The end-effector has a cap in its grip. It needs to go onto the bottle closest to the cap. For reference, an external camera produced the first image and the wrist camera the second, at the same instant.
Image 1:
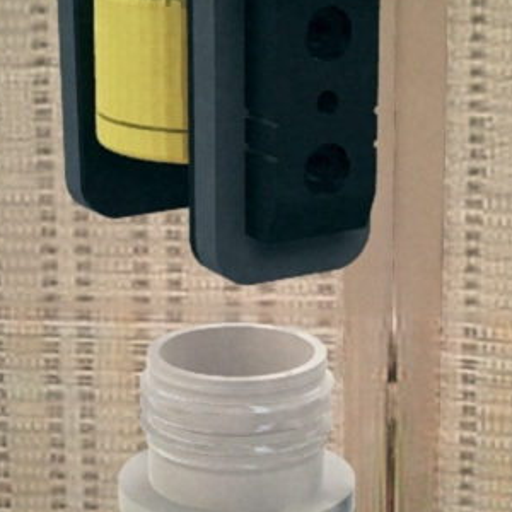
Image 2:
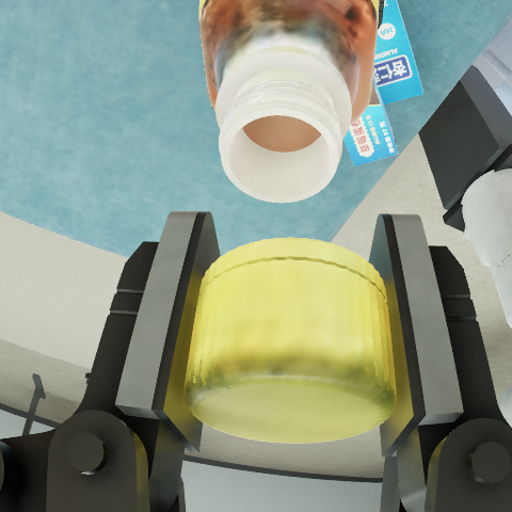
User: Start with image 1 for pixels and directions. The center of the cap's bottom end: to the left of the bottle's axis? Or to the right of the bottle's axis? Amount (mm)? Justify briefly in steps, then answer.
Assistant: Leading end at (215, 138), bottle at (236, 350)
Gap along the axis ≈ 31.1 mm
Pushed straight on, it lands at (216, 364)
Its miss has a component of 20.2 px left
Scale that way ≈ 7.32 px/mm
Offset = 20.2 / 7.32 = 2.8 mm
=> Left, 2.8 mm
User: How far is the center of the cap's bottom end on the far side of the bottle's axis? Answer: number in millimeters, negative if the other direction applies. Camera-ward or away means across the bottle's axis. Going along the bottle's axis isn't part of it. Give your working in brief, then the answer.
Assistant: Image 1: leading end at (215, 138), bottle at (236, 350)
Image 2: leading end at (293, 297), bottle at (279, 159)
Let g be the gap along the axis, d the offset away from image 1's camera, and s the offset to the right in image 1
s ≈ -2.8 mm
In image 1 it looks 27.5 mm out along the axis: 0.95 g + 0.32 d = 27.5
In image 2 it looks 4.2 mm across the axis (right is positive): -0.91 d + 0.4 s = 4.2
Solving: g = 30.9 mm, d = -5.8 mm
=> -5.8
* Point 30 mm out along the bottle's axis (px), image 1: (236, 137)
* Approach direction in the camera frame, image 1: [0.00, 0.96, 0.28]
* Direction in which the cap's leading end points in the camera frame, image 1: [0.01, 0.96, 0.29]
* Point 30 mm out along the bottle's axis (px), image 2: (269, 272)
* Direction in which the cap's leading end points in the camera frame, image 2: [0.01, -0.75, 0.66]
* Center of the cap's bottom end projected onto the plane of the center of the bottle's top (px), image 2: (297, 179)
